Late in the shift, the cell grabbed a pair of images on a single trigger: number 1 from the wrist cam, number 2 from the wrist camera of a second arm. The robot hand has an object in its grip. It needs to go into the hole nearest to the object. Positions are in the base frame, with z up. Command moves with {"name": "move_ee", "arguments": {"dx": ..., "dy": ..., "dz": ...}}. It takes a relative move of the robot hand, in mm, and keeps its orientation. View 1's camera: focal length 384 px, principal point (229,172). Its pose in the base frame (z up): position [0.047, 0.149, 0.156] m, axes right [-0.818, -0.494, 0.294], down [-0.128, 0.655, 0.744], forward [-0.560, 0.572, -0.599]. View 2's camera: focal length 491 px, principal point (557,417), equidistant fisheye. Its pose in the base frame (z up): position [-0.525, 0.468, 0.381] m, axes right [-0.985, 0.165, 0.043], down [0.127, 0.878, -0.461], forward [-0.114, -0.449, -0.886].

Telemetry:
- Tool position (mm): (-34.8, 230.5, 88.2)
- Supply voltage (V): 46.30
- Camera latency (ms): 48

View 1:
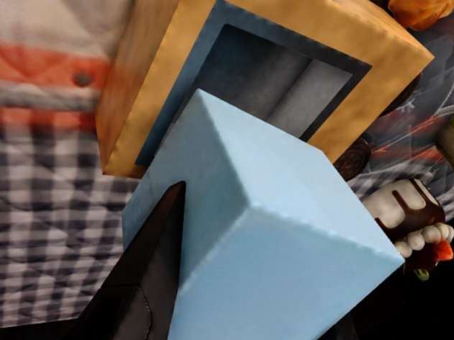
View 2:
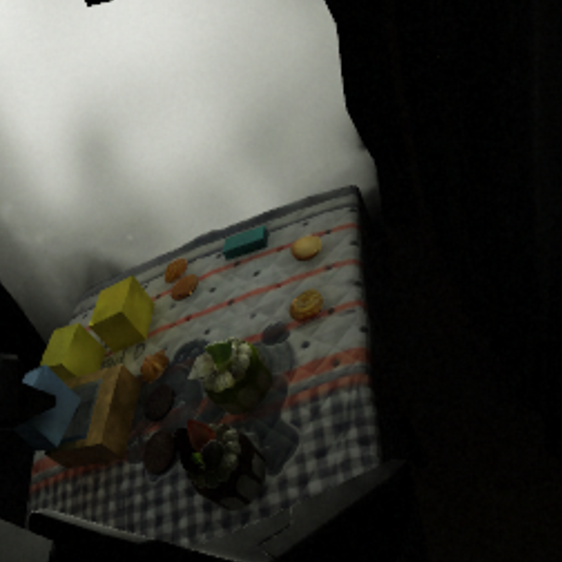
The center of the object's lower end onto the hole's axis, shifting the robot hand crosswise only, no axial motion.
{"name": "move_ee", "arguments": {"dx": -5.6, "dy": -24.1, "dz": 0.0}}
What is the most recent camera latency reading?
48 ms
